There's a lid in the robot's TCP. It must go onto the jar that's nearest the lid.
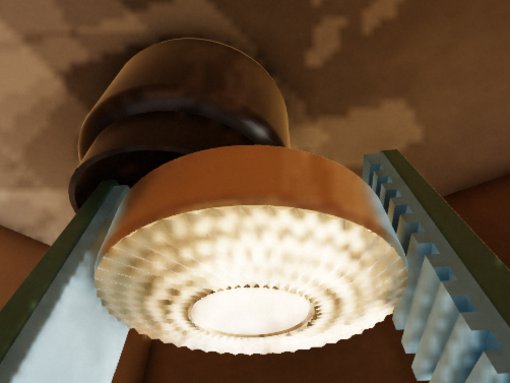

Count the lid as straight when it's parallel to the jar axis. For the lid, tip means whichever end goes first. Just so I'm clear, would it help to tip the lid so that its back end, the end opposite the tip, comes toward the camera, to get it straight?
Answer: No
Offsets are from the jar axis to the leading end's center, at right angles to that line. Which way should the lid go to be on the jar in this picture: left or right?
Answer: left
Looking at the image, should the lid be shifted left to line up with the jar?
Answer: Yes
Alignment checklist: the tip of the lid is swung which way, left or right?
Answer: left
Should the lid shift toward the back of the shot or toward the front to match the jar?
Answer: Toward the back
